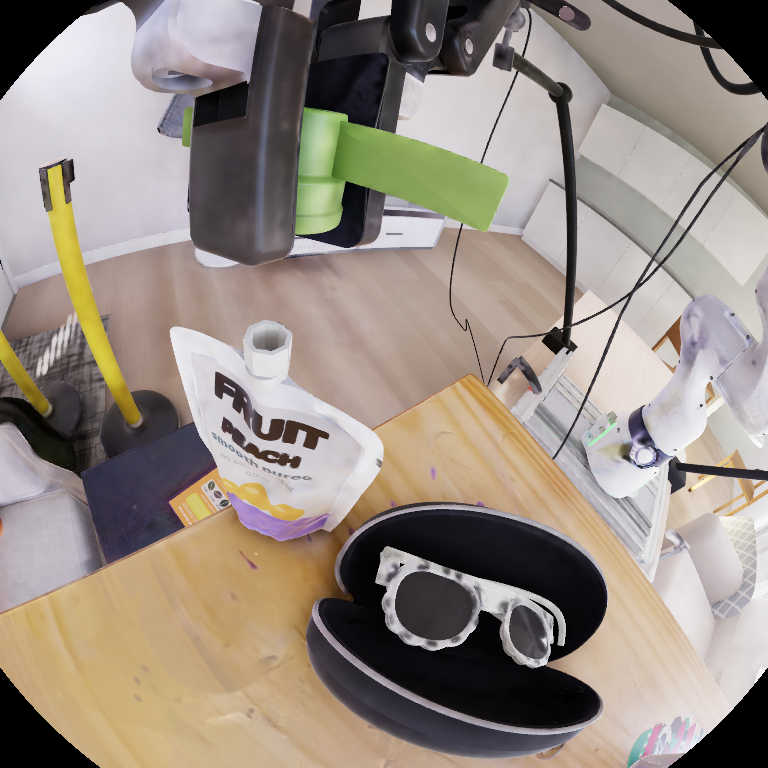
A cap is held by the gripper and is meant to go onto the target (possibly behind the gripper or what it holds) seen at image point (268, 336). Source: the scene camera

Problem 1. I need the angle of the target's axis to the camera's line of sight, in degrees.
45 degrees
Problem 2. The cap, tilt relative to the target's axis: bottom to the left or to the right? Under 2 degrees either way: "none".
none
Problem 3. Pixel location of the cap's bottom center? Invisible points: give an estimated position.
(290, 216)
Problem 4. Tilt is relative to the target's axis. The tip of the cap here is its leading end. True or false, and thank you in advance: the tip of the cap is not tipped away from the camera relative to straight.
True
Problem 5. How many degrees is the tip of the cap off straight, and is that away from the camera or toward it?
4°, toward the camera
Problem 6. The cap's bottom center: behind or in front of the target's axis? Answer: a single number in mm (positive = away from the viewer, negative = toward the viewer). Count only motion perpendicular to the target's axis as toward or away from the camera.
-2.6
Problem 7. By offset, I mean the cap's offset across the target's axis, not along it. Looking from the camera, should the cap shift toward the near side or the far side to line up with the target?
Far side
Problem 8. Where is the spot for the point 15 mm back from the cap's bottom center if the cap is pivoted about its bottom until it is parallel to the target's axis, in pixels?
(304, 137)
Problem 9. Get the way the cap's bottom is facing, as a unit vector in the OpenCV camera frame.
[-0.25, 0.66, 0.71]
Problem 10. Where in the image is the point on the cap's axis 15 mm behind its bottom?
(302, 136)
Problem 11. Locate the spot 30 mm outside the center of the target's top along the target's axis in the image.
(276, 226)
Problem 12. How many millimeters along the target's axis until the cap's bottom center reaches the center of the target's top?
33.4 mm
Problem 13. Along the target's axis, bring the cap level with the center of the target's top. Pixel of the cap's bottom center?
(276, 344)
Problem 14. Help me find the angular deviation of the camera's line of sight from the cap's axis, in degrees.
70 degrees
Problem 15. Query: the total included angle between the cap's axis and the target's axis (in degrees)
4 degrees
